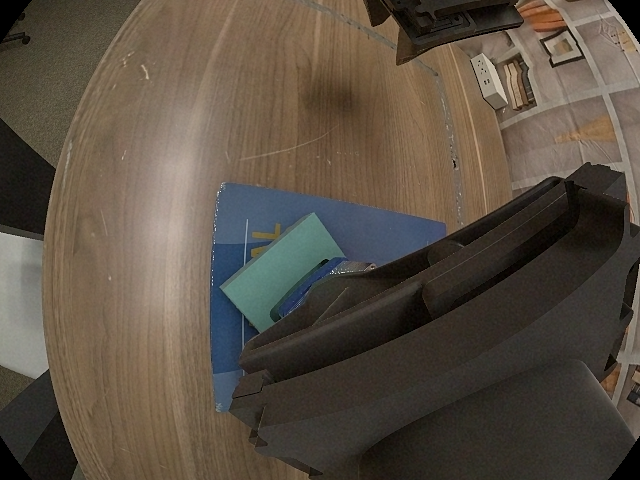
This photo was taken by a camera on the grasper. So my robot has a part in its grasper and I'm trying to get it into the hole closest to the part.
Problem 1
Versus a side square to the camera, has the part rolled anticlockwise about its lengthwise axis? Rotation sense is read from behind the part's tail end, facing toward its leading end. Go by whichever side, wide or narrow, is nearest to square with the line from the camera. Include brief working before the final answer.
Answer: Across its leading end, its midline runs from x=286, y=323 to x=345, y=269
Square to the camera, that would run from x=302, y=333 to x=331, y=257
So it's rolled about 29° clockwise
Answer: no
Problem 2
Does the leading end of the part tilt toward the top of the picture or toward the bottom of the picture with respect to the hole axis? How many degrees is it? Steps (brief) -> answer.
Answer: Leading end at x=317, y=295
10 mm back along its center line: x=325, y=298
If it were straight, that would be at x=325, y=297
The difference has a component of 1.2 px toward the bottom of the picture
At about 1.7 px/mm, that's 1.2 / 1.7 = 0.7 mm
Its tail end leans asin(0.7 / 10) = 4° that way, so its leading end points toward the top of the picture
Answer: 4° up
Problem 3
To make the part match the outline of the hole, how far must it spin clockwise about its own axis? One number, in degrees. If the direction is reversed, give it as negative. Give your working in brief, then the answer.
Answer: Across its leading end, its midline runs from x=286, y=323 to x=345, y=269
Matched to the hole, that would run from x=287, y=324 to x=345, y=268
So it's rolled about 1° clockwise
Answer: -1
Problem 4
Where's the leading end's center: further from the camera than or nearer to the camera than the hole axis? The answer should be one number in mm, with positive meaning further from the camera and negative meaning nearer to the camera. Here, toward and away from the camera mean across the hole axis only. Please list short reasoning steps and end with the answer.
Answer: Leading end at x=317, y=295, hole at x=311, y=299
Gap along the axis ≈ 8.9 mm
Pushed straight in, it lands at x=310, y=294
Its miss has a component of 1.6 px nearer to the camera
Scale that way ≈ 1.37 px/mm
Offset = 1.6 / 1.37 = 1.2 mm
Answer: -1.2
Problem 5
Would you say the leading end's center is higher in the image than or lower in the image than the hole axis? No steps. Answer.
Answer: higher
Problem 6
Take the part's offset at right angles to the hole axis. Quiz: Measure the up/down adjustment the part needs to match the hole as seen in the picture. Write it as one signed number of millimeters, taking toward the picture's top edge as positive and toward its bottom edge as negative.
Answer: -3.5 mm
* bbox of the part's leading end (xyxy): [273, 253, 355, 338]
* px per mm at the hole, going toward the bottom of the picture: 1.5
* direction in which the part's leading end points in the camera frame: [-0.45, 0.02, 0.89]
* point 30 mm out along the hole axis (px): x=335, y=306
